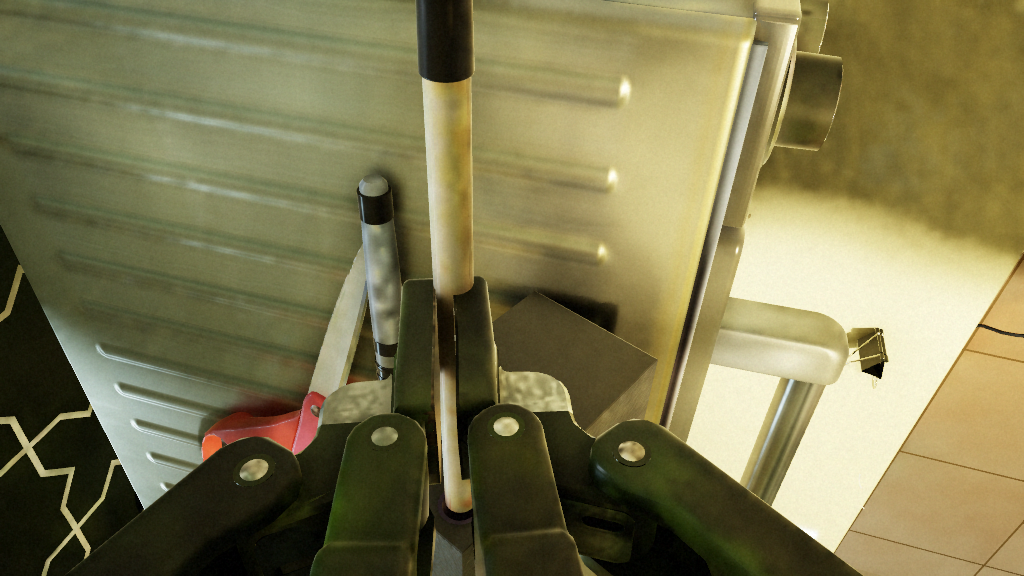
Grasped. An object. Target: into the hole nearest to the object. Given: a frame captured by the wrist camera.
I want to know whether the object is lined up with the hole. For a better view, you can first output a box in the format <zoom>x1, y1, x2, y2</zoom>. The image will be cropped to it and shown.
<zoom>410, 440, 510, 540</zoom>
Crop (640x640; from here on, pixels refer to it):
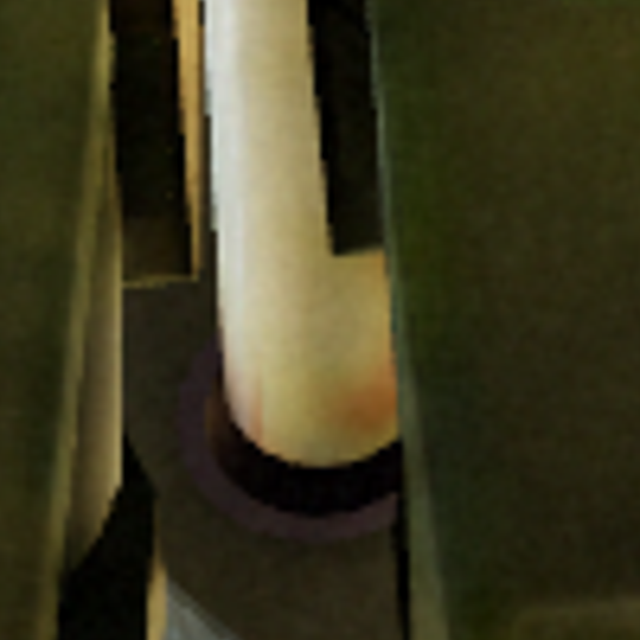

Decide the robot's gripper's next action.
It's lined up and straight, so push it straight in.
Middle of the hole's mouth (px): [321, 413]
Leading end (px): [324, 386]
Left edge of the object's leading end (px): [225, 391]
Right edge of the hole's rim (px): [438, 409]
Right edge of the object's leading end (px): [423, 382]
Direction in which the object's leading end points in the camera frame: [-0.02, 0.79, 0.61]
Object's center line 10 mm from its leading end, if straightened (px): [322, 236]
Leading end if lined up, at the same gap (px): [320, 379]
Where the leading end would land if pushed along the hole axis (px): [325, 420]
